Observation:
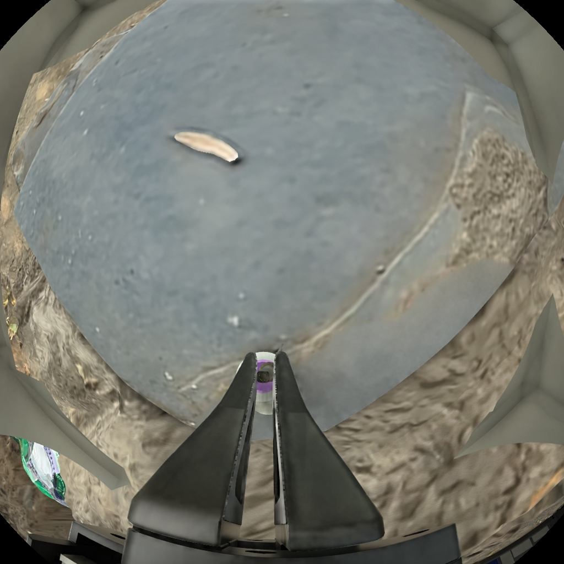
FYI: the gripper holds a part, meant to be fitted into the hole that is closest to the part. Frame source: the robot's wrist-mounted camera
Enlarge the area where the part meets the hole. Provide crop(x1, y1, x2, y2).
crop(200, 310, 300, 410)
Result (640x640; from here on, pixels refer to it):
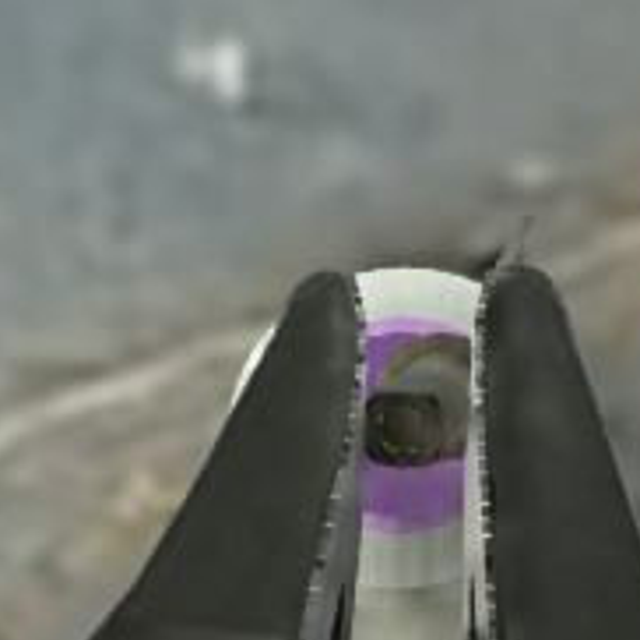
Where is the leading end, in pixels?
[443, 394]
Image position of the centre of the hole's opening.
[399, 423]
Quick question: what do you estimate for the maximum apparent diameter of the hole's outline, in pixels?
200
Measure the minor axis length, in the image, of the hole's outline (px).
183
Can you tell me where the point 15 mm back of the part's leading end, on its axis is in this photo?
[416, 417]
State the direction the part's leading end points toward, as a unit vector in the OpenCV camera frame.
[0.07, 0.24, 0.97]
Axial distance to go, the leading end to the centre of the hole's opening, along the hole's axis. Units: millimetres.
2 mm
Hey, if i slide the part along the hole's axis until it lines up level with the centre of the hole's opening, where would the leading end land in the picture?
[446, 404]
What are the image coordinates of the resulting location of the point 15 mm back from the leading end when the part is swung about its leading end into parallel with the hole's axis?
[426, 322]
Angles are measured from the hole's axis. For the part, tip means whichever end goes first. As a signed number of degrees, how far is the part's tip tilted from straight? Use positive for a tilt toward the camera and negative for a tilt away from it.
-25°
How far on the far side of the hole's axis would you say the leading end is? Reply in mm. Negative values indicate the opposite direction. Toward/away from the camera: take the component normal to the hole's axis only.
1
